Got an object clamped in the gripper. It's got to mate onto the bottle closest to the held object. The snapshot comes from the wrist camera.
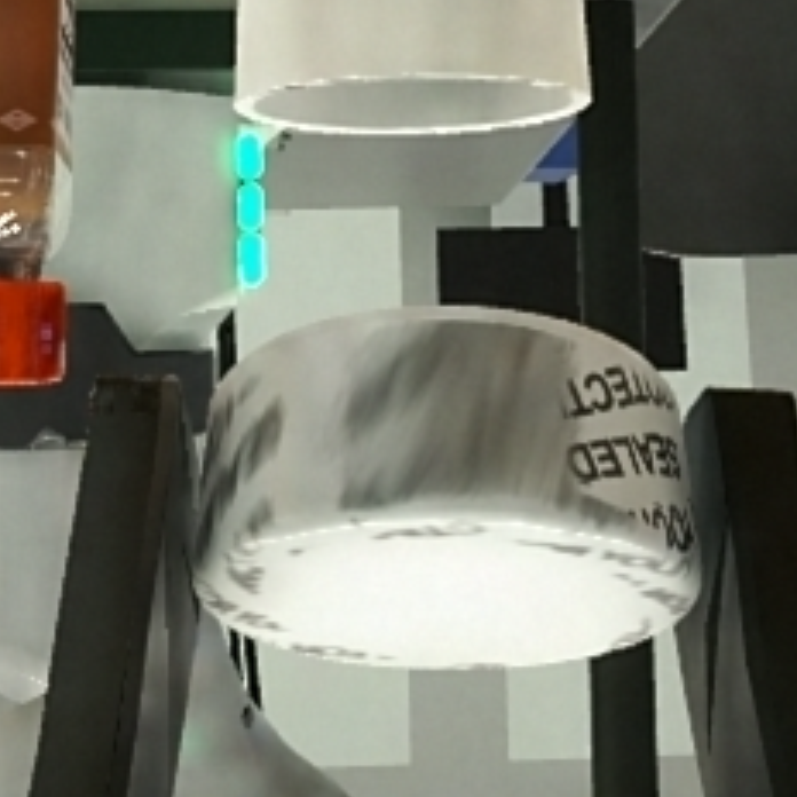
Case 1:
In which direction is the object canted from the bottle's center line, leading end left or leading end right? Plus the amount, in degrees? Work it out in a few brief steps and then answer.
Leading end at (442, 405)
10 mm back along its center line: (443, 522)
If it were straight, that would be at (445, 529)
The difference has a component of 2.9 px left
At about 12.25 px/mm, that's 2.9 / 12.25 = 0.2 mm
Its tail end leans asin(0.2 / 10) = 1° that way, so its leading end points right
Answer: Right, 1 degree
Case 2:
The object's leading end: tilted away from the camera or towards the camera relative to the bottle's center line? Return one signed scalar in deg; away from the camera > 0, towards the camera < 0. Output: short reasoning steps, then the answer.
If it were straight, the object would be seen about 92° from end-on
It's seen about 66° from end-on
Its tail end leans 92 - 66 = 26° towards the camera, so its leading end points away from the camera
Answer: 26
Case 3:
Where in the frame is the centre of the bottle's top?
(413, 108)
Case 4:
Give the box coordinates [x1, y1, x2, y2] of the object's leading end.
[211, 298, 675, 489]
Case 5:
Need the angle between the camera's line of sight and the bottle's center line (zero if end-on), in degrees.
81 degrees
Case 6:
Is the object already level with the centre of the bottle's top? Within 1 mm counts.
No
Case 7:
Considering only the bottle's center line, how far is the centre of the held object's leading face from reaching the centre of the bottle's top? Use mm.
25.5 mm
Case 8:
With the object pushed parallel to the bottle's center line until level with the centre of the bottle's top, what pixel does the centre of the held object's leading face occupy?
(435, 106)
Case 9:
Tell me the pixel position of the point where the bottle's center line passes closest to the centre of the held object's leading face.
(420, 405)
